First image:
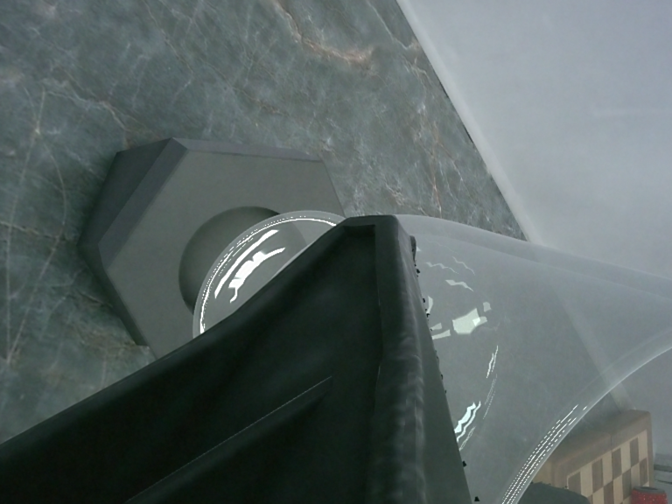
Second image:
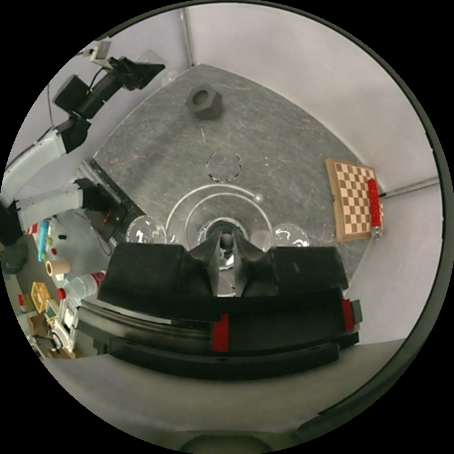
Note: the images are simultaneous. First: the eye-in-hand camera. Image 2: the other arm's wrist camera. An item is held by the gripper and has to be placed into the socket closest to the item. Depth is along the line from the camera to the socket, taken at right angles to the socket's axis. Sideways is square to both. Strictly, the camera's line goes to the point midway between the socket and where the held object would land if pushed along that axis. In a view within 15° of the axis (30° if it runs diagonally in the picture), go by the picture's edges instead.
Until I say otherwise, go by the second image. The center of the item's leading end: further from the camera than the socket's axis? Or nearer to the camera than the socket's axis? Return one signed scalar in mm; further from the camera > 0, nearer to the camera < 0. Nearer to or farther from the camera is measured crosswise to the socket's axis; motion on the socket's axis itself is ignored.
32.4
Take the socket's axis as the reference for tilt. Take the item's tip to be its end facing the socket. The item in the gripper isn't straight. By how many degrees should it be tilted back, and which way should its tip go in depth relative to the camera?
2°, tip away from the camera
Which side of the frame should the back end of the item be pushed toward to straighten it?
Left
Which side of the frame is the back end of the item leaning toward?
Right
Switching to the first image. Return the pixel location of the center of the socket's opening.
(246,272)
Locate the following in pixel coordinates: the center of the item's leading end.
(299,317)
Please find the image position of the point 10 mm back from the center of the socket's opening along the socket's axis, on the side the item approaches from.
(252,279)
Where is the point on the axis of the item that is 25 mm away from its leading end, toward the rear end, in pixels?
(341,348)
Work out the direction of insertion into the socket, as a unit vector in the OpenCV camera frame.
[-0.37, -0.26, 0.89]
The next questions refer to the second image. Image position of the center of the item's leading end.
(169,78)
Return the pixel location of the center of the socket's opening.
(200,97)
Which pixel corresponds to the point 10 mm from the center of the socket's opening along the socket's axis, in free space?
(198,96)
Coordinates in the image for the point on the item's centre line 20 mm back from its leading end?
(165,75)
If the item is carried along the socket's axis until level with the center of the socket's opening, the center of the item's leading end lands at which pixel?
(194,94)
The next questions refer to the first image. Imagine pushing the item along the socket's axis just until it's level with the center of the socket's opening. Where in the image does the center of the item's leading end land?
(203,215)
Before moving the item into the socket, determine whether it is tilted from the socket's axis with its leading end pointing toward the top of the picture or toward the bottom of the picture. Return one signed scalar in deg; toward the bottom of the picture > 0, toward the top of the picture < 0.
4
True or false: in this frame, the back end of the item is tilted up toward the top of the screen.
True
